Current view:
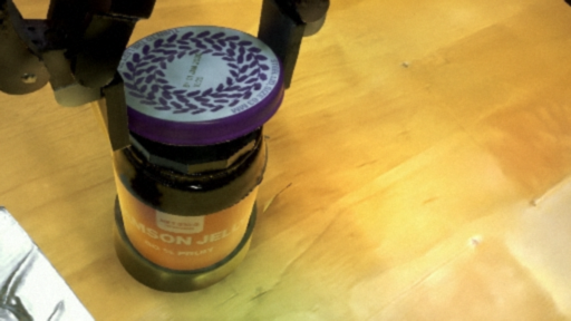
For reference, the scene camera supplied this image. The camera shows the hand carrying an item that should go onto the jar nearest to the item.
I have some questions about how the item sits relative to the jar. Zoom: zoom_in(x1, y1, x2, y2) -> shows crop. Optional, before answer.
zoom_in(60, 0, 370, 310)
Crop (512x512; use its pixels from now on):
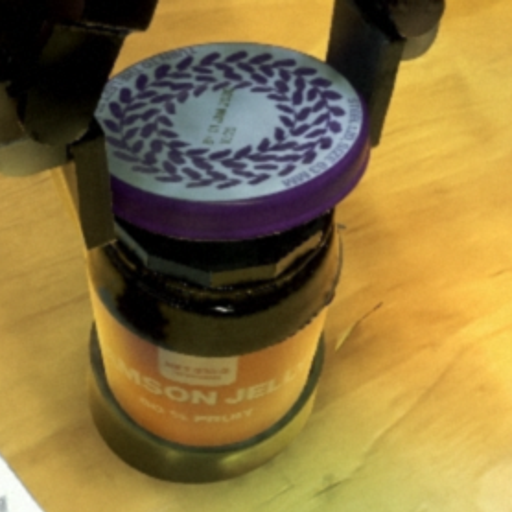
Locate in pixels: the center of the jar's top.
(220, 171)
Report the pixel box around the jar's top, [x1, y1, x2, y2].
[97, 84, 335, 272]
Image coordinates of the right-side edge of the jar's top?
(337, 180)
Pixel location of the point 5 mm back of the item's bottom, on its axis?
(227, 128)
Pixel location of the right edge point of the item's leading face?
(370, 142)
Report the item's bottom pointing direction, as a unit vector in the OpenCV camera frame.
[-0.03, 0.71, 0.70]
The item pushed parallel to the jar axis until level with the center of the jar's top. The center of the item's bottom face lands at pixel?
(226, 185)
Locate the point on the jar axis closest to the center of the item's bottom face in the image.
(222, 130)
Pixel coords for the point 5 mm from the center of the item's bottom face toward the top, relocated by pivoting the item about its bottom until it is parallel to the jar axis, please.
(230, 132)
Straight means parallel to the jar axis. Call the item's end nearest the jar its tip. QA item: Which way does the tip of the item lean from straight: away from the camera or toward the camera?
The tip leans 14.1° toward the camera.
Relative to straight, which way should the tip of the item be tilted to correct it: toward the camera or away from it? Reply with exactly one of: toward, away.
away
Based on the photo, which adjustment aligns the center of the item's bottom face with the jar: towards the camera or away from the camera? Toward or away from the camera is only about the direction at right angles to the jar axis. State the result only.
away
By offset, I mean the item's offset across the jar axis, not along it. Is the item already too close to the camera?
Yes
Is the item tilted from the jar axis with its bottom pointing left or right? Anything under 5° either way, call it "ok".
right
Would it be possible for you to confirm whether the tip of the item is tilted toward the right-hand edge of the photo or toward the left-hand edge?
It is tilted toward the right-hand edge.
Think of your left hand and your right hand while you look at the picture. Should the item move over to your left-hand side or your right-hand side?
It should move over to the left-hand side.
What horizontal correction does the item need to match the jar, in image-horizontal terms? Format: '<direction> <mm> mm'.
left 2 mm
